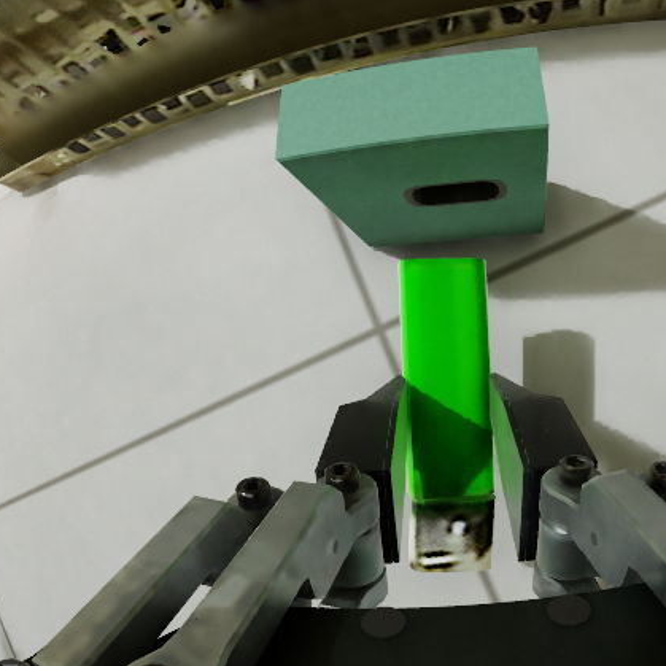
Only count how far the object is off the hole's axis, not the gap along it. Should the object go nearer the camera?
No
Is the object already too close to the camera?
Yes
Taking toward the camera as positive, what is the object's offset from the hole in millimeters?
6.3 mm
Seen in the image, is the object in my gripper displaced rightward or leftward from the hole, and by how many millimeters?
Leftward, 4.7 mm
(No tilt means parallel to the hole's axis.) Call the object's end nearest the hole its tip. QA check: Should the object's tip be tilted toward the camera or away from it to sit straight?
The tip should be tilted 6° away from the camera.
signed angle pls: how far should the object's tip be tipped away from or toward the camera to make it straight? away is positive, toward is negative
+6°
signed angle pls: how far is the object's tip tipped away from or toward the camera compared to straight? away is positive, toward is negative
-6°
